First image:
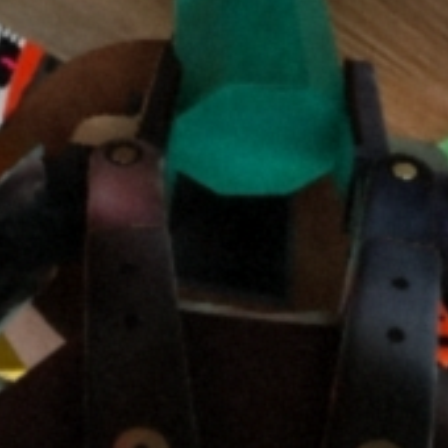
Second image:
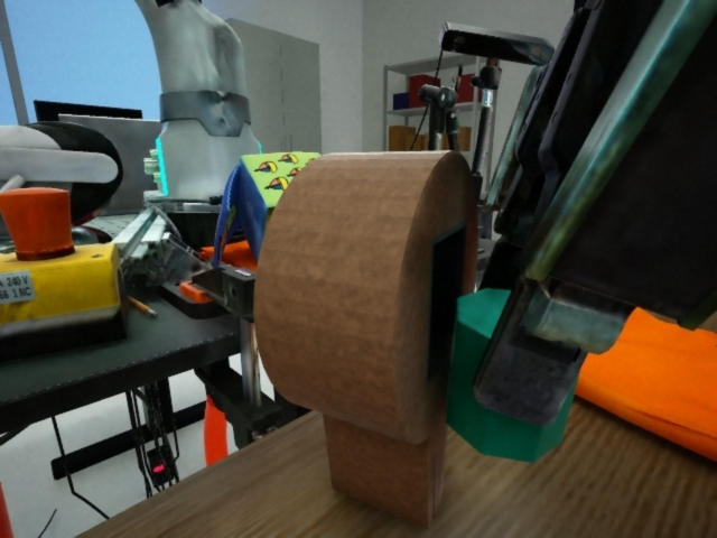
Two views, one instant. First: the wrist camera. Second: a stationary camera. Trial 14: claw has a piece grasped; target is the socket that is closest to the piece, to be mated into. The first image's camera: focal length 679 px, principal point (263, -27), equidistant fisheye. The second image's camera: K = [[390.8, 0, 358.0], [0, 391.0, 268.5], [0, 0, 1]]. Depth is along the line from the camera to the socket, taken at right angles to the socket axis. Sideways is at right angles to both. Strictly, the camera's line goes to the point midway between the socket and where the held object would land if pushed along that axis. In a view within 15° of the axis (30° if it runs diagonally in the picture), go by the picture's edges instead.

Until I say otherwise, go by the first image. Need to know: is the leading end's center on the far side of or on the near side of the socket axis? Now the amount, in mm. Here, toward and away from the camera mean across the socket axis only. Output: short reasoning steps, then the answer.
The first image: leading end at (248, 127), socket at (205, 195)
The second image: leading end at (451, 361), socket at (448, 297)
Let g be the gap along the axis, d the offset away from the first image's camera, and s the offset to the right in the first image
s ≈ 0.2 mm
In the first image it looks 20.1 mm out along the axis: 0.56 g + 0.83 d = 20.1
In the second image it looks 3.8 mm out along the axis: 0.97 g - 0.23 s = 3.8
Solving: g = 4.0 mm, d = 21.5 mm
So: Far side, 21.5 mm
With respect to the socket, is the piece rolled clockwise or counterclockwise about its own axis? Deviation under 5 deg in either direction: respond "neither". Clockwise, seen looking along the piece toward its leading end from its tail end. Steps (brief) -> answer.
Across its leading end, its midline runs from (211, 127) to (284, 128)
Matched to the socket, that would run from (211, 124) to (285, 131)
So it's rolled about 7° counterclockwise
So: Counterclockwise
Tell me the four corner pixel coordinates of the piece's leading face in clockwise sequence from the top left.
(210, 69), (277, 70), (293, 195), (213, 195)
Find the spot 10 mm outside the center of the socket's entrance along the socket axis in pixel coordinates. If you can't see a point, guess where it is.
(219, 174)
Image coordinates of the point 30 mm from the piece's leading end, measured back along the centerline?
(259, 41)
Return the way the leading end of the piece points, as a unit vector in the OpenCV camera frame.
[-0.10, 0.79, 0.60]
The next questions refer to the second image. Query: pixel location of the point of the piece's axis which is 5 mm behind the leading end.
(466, 363)
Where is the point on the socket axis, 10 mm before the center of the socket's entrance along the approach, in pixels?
(477, 301)
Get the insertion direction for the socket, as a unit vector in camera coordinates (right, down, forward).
[-0.89, -0.11, 0.45]
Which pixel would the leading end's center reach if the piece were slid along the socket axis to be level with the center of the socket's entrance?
(439, 358)
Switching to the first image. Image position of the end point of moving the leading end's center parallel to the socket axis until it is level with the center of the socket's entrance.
(242, 136)
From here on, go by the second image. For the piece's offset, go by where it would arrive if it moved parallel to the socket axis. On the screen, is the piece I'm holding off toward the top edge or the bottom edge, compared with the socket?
bottom
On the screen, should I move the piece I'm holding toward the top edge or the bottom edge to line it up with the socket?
top
